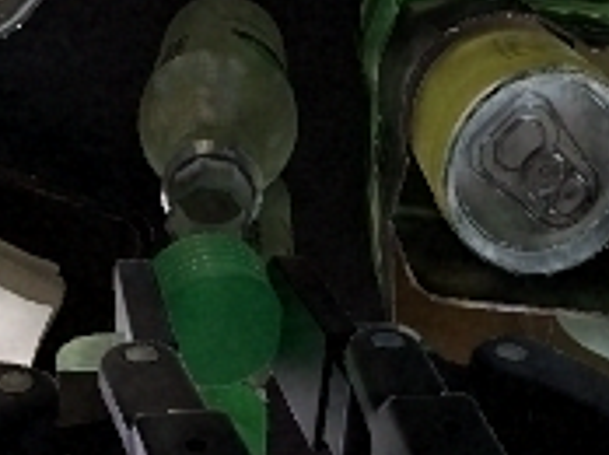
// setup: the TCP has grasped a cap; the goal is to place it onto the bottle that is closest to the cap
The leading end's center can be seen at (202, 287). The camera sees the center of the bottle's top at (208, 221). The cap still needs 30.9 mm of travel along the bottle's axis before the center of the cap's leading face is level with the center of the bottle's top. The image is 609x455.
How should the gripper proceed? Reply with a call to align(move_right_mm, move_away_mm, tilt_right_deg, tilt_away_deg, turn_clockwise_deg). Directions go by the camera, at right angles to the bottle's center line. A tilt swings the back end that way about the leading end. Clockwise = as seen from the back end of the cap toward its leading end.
align(-0.3, -0.4, -13, 1, 0)
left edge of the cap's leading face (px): (140, 287)
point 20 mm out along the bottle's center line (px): (204, 261)
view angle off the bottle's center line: 25 deg
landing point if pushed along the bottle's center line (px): (209, 222)
